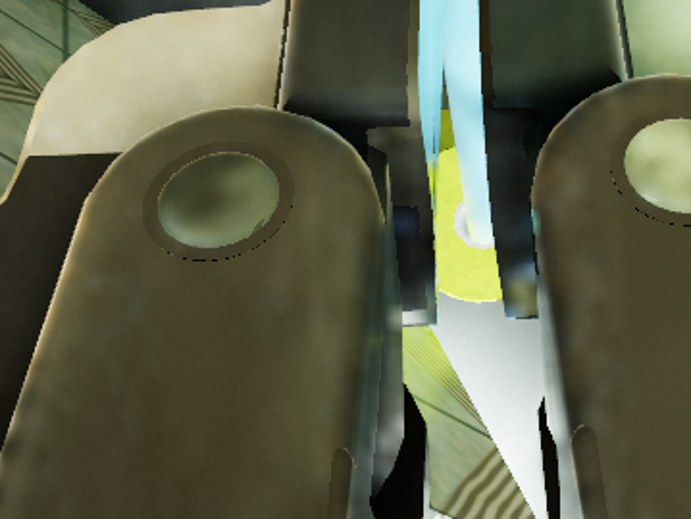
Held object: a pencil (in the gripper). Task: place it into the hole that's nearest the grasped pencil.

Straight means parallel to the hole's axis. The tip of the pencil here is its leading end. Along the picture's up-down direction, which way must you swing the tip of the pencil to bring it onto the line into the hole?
Upward

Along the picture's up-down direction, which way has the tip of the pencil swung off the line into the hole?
Downward

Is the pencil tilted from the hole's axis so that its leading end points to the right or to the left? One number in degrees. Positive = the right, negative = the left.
8

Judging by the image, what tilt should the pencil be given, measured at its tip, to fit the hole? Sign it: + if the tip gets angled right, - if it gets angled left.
-8°

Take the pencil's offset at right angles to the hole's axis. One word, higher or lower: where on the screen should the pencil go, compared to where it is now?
higher
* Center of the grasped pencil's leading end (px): [486, 227]
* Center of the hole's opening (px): [482, 220]
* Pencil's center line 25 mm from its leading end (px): [484, 195]
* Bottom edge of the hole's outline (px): [482, 244]
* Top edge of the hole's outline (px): [482, 197]
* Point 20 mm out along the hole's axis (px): [494, 218]
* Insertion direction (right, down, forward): [-0.13, 0.15, 0.98]
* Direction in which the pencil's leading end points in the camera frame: [0.00, 0.34, 0.94]
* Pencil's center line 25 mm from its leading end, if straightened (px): [505, 225]
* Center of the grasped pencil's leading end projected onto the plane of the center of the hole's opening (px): [470, 228]
